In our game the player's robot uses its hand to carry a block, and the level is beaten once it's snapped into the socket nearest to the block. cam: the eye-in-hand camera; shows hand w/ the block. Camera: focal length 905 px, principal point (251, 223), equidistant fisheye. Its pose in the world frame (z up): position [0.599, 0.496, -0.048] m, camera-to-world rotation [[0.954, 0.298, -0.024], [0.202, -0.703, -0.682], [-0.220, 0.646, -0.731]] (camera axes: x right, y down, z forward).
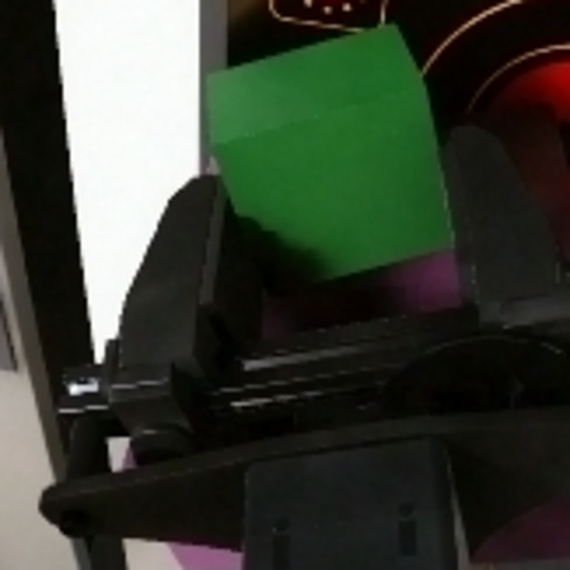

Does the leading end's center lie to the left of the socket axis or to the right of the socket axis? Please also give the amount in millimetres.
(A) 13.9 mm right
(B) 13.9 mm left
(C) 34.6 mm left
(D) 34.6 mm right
A
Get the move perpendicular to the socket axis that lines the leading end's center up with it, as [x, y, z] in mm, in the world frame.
[-6.0, -3.1, 22.3]
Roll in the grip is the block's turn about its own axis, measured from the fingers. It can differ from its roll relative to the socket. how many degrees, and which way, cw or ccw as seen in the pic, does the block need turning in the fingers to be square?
7° cw
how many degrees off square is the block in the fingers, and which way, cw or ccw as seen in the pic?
7° ccw
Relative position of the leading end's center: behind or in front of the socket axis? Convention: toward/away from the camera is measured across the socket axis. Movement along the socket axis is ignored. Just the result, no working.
behind
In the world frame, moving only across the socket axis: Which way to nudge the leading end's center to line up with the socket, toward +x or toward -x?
-x
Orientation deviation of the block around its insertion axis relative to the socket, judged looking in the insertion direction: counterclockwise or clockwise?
counterclockwise
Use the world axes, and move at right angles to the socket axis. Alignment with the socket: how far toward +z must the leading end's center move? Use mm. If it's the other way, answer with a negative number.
22.3
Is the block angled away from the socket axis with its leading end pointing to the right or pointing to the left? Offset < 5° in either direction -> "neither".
neither
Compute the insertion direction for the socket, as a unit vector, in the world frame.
[0.46, -0.89, 0.00]
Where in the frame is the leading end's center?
(351, 230)
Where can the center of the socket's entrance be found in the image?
(312, 347)
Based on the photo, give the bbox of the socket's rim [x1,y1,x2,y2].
[196, 283, 420, 413]
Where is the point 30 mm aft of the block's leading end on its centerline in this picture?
(317, 109)
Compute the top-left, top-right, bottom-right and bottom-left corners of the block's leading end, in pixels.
(257, 216), (427, 170), (456, 245), (266, 296)
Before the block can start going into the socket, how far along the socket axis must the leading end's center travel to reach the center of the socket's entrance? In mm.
10.8 mm
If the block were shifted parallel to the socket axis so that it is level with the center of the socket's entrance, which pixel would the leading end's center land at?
(361, 268)
